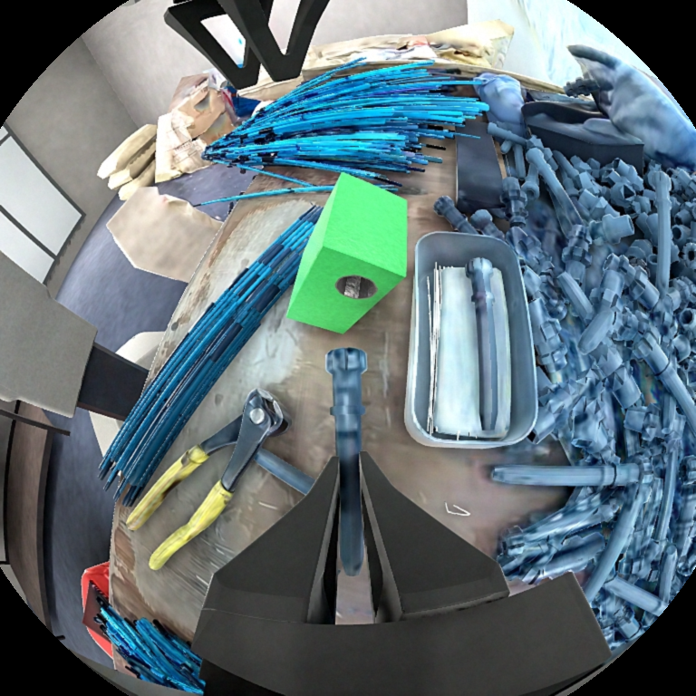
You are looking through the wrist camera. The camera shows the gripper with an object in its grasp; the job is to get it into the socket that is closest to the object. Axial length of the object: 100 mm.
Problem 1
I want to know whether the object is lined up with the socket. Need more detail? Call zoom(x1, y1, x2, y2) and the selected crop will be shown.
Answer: zoom(160, 240, 430, 510)
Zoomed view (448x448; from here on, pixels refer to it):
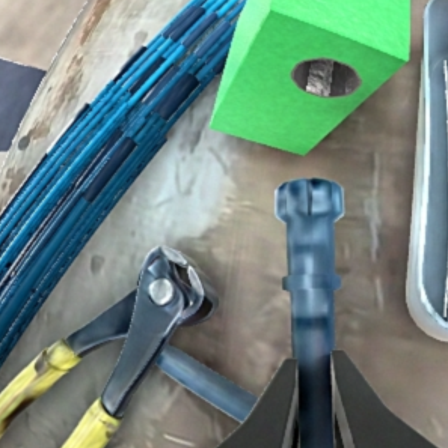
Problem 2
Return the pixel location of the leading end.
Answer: (308, 185)
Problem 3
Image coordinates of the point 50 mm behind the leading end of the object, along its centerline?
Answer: (314, 378)
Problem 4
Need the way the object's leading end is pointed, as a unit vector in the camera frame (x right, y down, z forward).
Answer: [-0.03, -0.96, 0.28]
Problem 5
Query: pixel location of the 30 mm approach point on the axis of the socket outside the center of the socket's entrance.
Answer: (311, 176)
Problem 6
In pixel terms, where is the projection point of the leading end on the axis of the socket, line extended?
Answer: (311, 180)
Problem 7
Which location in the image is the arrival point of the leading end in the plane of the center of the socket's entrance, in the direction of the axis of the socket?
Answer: (323, 86)
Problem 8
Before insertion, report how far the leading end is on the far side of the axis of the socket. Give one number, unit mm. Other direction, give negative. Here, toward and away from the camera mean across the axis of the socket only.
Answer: +4
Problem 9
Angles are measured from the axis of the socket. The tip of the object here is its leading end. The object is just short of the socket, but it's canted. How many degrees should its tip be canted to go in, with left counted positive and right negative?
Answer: -9°
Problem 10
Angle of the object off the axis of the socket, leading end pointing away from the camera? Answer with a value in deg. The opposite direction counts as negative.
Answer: -5
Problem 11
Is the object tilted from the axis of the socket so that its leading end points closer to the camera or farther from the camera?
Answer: Closer
